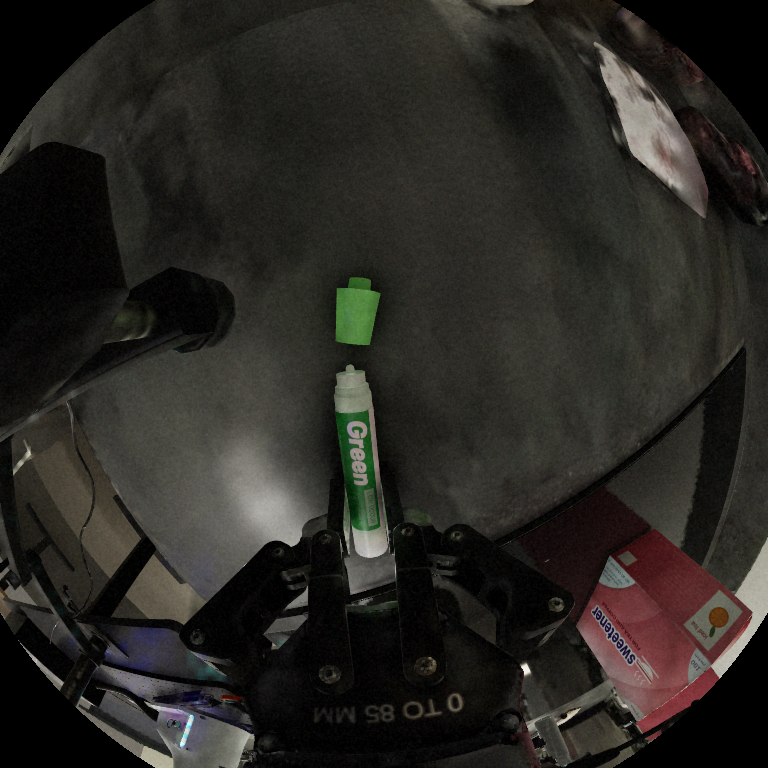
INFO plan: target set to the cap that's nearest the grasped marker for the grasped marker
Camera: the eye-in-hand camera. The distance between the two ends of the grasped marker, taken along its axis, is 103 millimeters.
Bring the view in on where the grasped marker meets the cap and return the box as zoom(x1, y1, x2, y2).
zoom(290, 290, 430, 430)
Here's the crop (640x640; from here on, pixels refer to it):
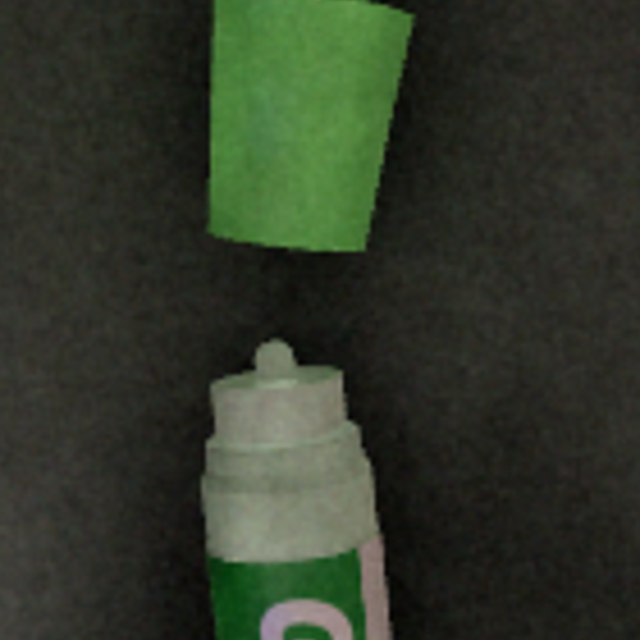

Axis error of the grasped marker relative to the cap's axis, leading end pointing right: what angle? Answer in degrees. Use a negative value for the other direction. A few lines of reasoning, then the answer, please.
Leading end at (272, 340)
20 mm back along its center line: (293, 538)
If it were straight, that would be at (252, 536)
The difference has a component of 40.0 px right
At about 9.95 px/mm, that's 40.0 / 9.95 = 4.0 mm
Its tail end leans asin(4.0 / 20) = 12° that way, so its leading end points left
Final answer: -12

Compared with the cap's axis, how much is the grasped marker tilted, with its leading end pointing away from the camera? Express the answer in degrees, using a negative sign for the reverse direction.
+2
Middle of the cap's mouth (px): (286, 239)
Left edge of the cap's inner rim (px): (215, 232)
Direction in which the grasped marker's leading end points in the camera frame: [-0.08, -0.98, -0.19]
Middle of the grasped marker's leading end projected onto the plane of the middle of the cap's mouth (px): (283, 238)
